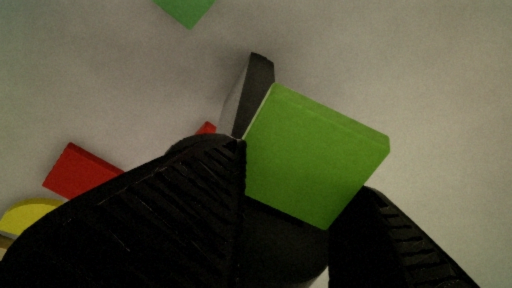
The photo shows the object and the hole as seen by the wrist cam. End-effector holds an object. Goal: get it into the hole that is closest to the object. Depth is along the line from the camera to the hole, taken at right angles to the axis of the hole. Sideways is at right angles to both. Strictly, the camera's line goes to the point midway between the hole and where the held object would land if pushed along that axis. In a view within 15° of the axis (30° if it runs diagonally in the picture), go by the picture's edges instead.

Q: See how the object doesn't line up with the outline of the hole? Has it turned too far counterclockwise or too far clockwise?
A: clockwise
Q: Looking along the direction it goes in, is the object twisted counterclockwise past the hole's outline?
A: No.
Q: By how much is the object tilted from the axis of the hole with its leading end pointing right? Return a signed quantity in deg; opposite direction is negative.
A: +1.0
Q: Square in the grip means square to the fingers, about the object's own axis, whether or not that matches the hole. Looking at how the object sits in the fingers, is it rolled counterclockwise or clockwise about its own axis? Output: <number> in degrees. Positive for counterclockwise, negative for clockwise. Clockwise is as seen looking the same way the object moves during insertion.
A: -7.3
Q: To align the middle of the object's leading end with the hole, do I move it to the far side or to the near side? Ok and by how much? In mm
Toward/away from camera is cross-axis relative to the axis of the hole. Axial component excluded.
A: far side, 5.2 mm
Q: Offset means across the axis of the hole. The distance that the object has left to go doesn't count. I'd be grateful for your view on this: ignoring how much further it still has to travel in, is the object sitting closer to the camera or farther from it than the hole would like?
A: closer
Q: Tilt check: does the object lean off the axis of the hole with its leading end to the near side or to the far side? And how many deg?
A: far side, 4.8 deg
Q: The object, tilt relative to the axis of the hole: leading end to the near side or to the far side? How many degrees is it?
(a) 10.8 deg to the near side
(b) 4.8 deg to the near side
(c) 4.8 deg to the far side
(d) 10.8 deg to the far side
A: c
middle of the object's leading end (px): (274, 201)
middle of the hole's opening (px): (252, 198)
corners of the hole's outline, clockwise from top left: (201, 168), (302, 211), (303, 228), (197, 185)
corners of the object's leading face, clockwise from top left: (223, 170), (326, 217), (325, 231), (218, 184)
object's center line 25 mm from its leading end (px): (332, 116)
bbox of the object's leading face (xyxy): [218, 170, 326, 231]
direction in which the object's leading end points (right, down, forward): [-0.41, 0.69, 0.60]
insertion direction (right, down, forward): [-0.45, 0.72, 0.53]
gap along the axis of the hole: 6.8 mm
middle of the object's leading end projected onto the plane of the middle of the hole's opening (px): (260, 221)
